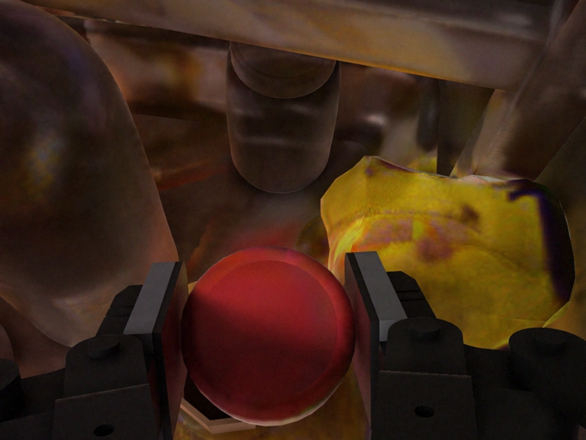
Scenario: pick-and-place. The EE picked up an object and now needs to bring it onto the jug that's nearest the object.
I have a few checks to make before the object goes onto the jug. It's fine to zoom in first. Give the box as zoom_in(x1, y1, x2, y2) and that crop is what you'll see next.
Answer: zoom_in(110, 120, 430, 440)
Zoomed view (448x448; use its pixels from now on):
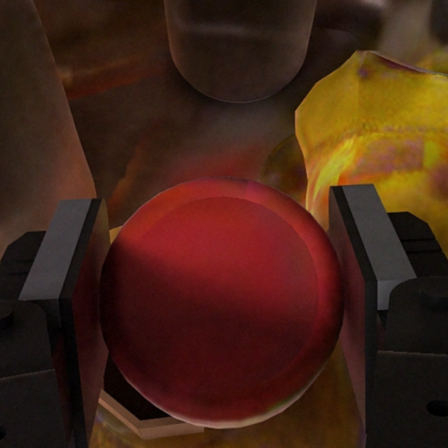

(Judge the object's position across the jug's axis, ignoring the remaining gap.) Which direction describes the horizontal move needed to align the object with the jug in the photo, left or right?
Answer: Left

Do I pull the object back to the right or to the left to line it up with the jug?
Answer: left

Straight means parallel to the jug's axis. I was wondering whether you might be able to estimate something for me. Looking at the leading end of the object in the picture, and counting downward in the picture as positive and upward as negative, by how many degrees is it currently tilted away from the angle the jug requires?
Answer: -5°

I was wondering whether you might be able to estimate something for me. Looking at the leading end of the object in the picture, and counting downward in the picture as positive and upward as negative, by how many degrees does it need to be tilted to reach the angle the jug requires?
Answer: +5°

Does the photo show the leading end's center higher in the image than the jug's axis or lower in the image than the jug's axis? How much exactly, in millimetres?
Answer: higher, 0.6 mm

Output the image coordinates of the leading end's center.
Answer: (223, 314)

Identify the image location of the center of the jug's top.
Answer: (163, 346)

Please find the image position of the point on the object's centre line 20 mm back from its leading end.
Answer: (222, 293)

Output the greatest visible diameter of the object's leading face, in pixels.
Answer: 221 px

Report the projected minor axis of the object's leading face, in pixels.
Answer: 217 px

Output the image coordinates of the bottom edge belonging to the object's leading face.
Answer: (222, 429)

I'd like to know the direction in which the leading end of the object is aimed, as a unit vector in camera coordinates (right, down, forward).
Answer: [-0.02, 0.32, 0.95]

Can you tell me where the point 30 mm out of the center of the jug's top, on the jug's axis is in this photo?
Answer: (153, 306)

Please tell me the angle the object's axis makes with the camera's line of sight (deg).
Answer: 9°

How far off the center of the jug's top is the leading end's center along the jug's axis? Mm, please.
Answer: Can't tell exactly from nearly end-on: probably 10 to 29 mm. A look from the side would help.

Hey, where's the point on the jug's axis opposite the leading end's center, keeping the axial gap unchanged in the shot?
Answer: (156, 317)

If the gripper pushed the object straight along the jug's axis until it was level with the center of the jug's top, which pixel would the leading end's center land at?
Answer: (223, 343)

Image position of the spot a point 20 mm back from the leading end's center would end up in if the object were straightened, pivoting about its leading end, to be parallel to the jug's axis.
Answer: (224, 282)

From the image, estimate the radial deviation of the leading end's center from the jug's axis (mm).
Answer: 11.0 mm
